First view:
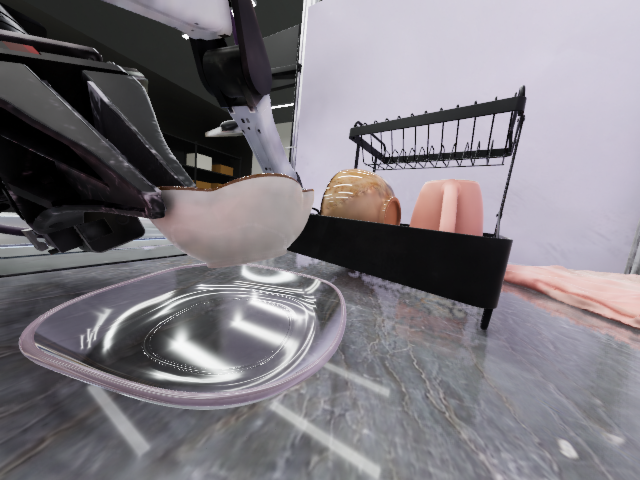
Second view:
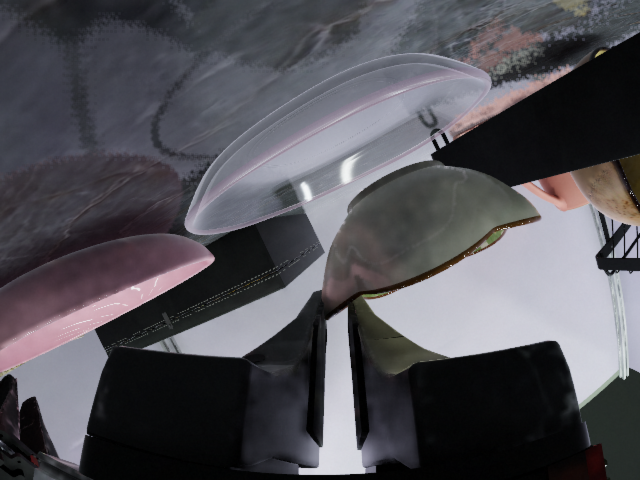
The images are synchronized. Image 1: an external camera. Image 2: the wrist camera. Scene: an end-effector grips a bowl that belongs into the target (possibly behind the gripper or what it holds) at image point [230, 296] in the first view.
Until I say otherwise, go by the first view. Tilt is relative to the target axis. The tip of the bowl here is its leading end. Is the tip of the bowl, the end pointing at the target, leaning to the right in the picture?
Yes
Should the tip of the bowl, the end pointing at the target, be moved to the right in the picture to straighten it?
No
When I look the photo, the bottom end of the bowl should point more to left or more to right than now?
left
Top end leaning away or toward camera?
away
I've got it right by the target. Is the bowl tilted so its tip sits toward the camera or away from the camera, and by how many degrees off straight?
Tip toward the camera, 10°
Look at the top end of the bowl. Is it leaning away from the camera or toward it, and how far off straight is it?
Away from the camera, 10 degrees
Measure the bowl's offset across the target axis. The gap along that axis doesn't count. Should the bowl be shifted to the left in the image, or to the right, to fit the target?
It should be shifted to the left.
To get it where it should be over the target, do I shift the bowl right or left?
left
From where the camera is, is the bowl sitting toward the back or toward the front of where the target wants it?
back
